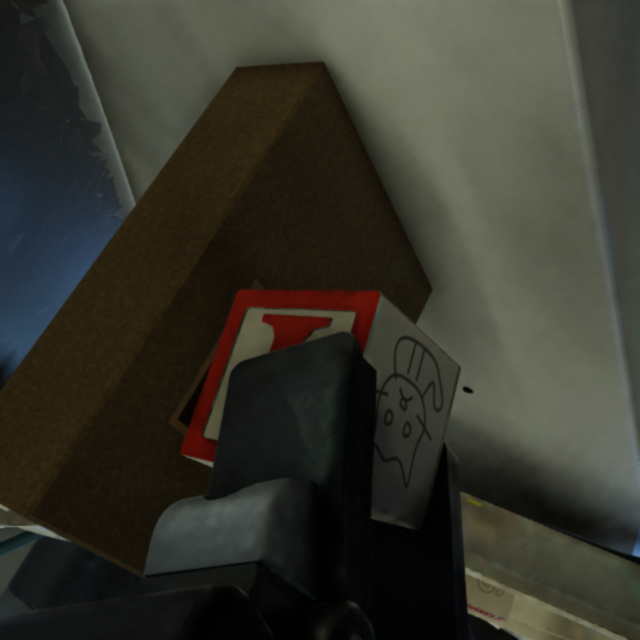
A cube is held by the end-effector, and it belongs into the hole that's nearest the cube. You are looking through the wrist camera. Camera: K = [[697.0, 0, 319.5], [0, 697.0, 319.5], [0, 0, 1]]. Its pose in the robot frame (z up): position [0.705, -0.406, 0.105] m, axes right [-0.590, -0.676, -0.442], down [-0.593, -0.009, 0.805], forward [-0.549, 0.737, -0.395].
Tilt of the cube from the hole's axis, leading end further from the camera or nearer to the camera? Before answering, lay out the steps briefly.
If it were straight, the cube would be seen about 52° from end-on
It's seen about 48° from end-on
Its tail end leans 52 - 48 = 4° nearer to the camera, so its leading end points further from the camera
So: Further
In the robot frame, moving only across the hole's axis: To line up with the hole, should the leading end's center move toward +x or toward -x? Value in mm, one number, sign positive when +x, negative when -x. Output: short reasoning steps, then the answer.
Move toward the bottom of the picture ≈ -1.2 mm, along [-0.33, 0.09, 0.94]
Move further from the camera ≈ 16.7 mm, along [-0.91, 0.24, -0.34]
x: -1.2 × -0.33 + 16.7 × -0.91 = -14.8 mm
So: -14.8
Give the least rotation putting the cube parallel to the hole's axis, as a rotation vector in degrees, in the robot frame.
[-4, 1, -6]
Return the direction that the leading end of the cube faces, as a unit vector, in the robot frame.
[0.15, 0.99, 0.08]
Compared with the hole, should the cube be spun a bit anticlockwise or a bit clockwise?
clockwise
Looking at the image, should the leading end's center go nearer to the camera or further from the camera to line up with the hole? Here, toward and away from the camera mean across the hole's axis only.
Further
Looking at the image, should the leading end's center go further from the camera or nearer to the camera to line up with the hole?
Further
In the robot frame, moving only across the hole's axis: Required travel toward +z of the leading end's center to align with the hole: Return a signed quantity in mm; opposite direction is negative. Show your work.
Move toward the bottom of the picture ≈ -1.2 mm, along [-0.33, 0.09, 0.94]
Move further from the camera ≈ 16.7 mm, along [-0.91, 0.24, -0.34]
z: -1.2 × 0.94 + 16.7 × -0.34 = -6.8 mm
So: -6.8
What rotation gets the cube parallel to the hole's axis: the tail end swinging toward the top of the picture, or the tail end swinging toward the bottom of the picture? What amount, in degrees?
Down, 6°
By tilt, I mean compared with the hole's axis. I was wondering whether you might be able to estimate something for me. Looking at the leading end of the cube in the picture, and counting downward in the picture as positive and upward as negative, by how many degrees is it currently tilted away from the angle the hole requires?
+6°
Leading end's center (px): [262, 398]
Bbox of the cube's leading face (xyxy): [178, 289, 329, 498]
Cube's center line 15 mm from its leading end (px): [328, 408]
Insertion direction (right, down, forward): [-0.80, -0.16, 0.57]
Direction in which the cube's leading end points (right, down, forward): [-0.79, -0.03, 0.61]
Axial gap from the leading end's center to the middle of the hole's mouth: 15.6 mm
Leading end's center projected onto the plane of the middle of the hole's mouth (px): [201, 380]
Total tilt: 8°
